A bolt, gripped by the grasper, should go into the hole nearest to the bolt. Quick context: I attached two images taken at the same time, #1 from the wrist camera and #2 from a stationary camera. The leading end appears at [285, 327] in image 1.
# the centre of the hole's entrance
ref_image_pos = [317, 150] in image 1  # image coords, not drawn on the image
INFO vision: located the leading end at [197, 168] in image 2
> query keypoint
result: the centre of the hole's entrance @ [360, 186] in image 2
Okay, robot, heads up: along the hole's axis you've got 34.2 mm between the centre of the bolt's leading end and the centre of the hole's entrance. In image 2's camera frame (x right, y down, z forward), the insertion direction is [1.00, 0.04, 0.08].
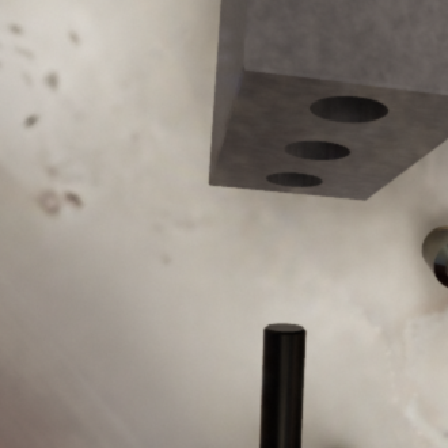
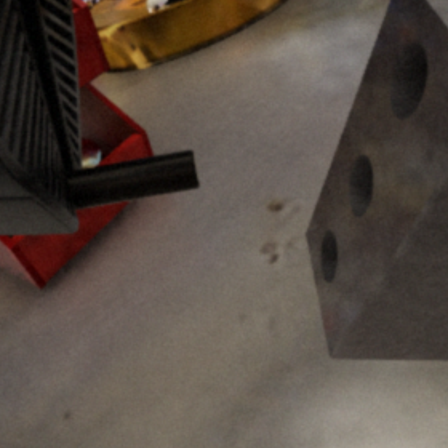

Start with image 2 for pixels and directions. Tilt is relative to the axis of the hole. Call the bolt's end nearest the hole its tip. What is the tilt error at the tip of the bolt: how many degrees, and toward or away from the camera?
7.4° toward the camera
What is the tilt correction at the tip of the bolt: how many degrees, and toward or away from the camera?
7.4° away from the camera
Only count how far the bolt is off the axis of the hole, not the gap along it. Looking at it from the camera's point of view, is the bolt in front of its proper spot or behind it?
behind
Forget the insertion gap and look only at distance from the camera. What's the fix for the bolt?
Move it toward the camera.
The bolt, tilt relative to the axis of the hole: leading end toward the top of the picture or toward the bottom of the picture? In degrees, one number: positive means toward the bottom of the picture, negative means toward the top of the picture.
-12.6
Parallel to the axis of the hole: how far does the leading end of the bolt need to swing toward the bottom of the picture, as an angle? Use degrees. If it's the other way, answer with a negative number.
12.6
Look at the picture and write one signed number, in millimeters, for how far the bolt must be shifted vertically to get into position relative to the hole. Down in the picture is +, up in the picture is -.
+2.0 mm
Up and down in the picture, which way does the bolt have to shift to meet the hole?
Down
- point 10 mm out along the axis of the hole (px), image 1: [314, 202]
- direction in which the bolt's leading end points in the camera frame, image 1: [0.04, -0.99, -0.17]
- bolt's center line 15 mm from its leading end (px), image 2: [128, 180]
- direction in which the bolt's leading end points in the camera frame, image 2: [0.98, -0.17, -0.07]
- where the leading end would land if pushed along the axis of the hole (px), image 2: [354, 176]
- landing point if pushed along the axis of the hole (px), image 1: [295, 150]
